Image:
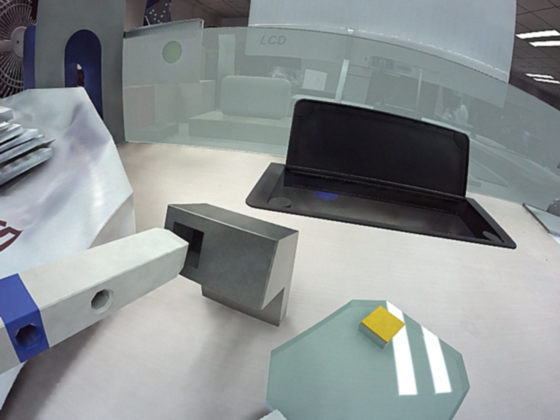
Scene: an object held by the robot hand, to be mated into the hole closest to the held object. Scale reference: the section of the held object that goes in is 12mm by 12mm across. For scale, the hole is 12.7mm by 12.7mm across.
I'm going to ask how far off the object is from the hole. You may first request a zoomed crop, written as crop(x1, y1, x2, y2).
crop(80, 180, 260, 360)
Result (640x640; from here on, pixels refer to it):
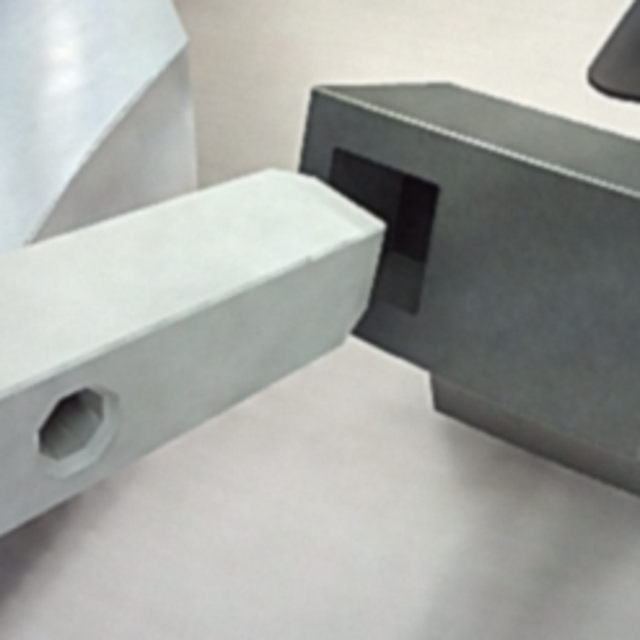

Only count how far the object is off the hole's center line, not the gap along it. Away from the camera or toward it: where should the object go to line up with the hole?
Toward it

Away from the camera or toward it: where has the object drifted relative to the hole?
Away from it

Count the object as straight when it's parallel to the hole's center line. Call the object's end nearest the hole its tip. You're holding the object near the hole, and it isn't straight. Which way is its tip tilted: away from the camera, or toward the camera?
toward

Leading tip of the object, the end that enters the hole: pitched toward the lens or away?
Toward the lens

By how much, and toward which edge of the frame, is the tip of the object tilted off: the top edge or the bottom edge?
6.8° toward the top edge

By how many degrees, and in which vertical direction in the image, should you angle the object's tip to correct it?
6.8° down

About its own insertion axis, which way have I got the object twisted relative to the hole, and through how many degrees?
Clockwise, through 10.5 degrees.

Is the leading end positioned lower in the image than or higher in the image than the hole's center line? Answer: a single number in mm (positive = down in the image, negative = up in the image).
0
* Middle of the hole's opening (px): (373, 230)
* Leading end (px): (340, 242)
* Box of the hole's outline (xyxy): [315, 145, 440, 316]
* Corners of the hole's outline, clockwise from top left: (333, 145), (440, 185), (417, 316), (315, 270)
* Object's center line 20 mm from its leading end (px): (175, 313)
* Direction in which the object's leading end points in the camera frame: [0.34, -0.16, 0.93]
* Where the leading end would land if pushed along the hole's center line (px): (360, 237)
